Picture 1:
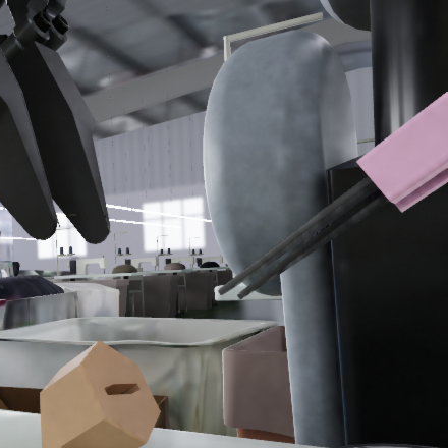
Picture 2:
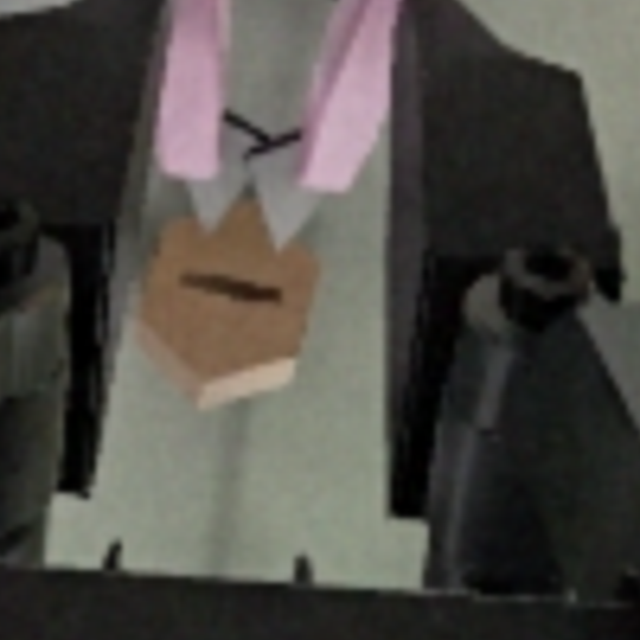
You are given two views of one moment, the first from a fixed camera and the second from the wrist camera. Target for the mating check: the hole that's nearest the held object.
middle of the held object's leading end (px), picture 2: (243, 238)
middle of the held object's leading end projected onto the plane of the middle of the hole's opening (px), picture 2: (224, 317)
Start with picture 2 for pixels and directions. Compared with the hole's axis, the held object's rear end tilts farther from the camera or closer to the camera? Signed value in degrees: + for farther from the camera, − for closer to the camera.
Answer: -1
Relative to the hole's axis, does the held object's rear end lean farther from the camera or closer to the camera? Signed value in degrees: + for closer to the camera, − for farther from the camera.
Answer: 1
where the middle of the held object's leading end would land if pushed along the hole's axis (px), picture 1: (115, 373)
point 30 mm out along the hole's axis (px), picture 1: (225, 322)
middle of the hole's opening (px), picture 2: (231, 287)
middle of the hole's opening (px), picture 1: (122, 389)
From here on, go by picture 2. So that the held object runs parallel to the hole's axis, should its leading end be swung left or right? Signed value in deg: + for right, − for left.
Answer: -1
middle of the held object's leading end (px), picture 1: (229, 295)
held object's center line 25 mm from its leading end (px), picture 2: (255, 172)
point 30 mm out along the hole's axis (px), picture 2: (247, 216)
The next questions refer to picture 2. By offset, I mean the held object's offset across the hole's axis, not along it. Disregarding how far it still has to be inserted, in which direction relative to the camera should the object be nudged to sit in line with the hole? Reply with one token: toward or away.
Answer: away
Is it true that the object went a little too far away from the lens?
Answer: No
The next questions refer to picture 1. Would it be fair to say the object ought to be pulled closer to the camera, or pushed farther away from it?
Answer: pulled
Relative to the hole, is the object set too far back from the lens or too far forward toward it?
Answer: Too far back from the lens, 1.0 mm.
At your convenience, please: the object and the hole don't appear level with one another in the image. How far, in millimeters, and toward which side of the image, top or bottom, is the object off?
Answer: Toward the top, 4.1 mm
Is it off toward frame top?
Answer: Yes
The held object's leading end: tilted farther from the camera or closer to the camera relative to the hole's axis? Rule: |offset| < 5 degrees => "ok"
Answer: ok
